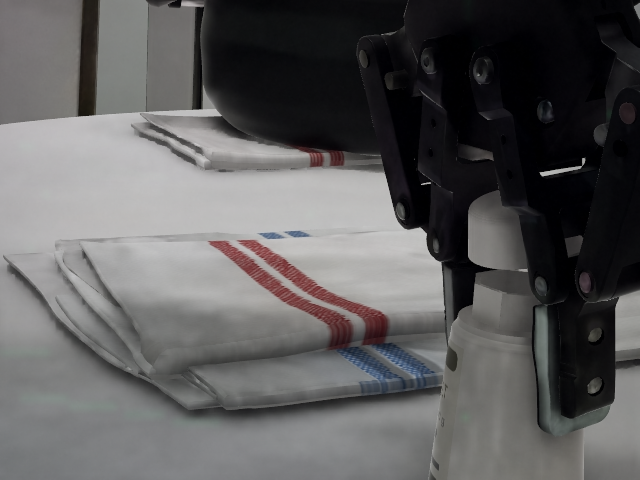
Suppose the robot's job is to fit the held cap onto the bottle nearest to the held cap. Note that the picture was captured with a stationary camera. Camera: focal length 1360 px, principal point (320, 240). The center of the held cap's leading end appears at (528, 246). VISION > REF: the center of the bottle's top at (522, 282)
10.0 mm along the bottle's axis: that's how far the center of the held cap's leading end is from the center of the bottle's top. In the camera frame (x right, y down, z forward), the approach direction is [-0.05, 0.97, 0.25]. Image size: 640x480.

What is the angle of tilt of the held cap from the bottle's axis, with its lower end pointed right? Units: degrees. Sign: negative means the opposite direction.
+11.5
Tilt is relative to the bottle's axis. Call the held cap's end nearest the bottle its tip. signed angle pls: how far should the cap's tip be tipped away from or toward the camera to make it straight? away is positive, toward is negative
-7.3°
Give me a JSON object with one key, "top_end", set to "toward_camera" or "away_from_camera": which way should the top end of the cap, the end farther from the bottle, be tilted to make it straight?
{"top_end": "away_from_camera"}
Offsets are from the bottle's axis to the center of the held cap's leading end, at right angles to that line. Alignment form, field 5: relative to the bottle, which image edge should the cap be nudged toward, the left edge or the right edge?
Left edge
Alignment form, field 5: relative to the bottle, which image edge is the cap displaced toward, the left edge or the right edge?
Right edge
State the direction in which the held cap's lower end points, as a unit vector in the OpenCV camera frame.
[0.16, 0.93, 0.33]
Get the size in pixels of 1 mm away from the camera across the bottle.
1.0
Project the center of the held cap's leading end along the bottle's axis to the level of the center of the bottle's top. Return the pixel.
(525, 281)
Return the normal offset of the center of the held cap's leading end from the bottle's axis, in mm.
1.7 mm
